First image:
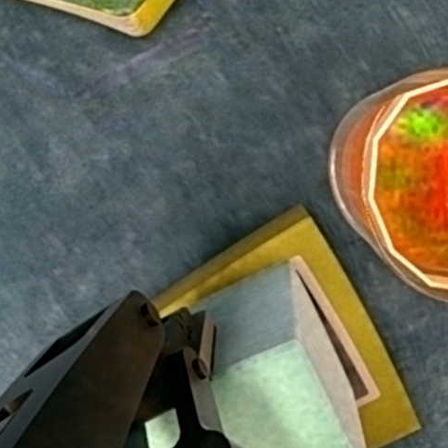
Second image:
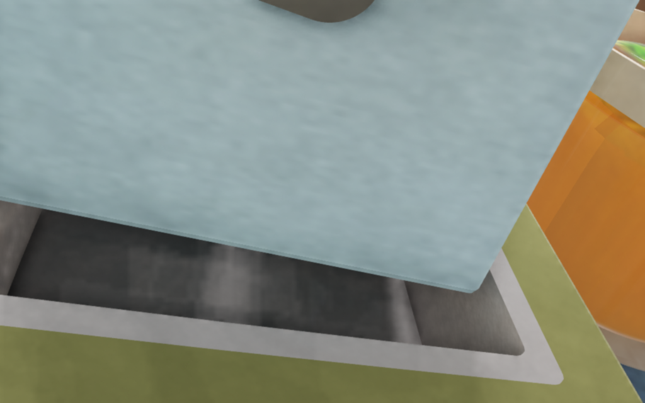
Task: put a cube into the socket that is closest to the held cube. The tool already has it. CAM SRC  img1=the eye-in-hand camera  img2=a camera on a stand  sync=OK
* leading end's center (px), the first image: (250, 360)
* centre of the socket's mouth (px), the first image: (266, 373)
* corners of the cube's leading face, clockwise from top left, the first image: (141, 330), (288, 255), (352, 390), (220, 439)
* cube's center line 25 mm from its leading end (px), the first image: (248, 392)
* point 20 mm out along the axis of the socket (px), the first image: (266, 398)
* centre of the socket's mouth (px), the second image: (260, 162)
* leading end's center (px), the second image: (252, 122)
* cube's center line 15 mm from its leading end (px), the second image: (269, 45)
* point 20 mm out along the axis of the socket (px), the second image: (289, 54)
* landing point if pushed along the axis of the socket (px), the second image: (250, 129)
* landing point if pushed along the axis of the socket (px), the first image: (250, 358)
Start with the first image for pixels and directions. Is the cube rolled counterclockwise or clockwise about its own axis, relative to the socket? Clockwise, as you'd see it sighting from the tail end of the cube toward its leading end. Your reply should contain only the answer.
clockwise
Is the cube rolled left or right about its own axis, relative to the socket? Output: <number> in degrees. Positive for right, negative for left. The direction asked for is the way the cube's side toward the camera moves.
5
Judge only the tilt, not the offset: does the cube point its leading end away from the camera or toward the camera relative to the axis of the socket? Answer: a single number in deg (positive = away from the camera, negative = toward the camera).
0
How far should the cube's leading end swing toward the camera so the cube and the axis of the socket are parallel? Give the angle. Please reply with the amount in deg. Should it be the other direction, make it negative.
0
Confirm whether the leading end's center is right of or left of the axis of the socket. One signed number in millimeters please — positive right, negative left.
-7.1
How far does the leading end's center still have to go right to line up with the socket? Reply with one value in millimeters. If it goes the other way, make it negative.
7.1
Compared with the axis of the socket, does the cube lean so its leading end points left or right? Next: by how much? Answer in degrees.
right, 1°
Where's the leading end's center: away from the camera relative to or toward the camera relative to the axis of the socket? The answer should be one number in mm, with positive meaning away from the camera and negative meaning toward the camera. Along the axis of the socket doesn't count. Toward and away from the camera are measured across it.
-7.5
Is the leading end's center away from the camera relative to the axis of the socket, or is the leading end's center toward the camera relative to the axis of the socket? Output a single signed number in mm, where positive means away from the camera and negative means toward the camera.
-7.5
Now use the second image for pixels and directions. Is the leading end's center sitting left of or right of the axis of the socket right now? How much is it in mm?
left, 3.2 mm
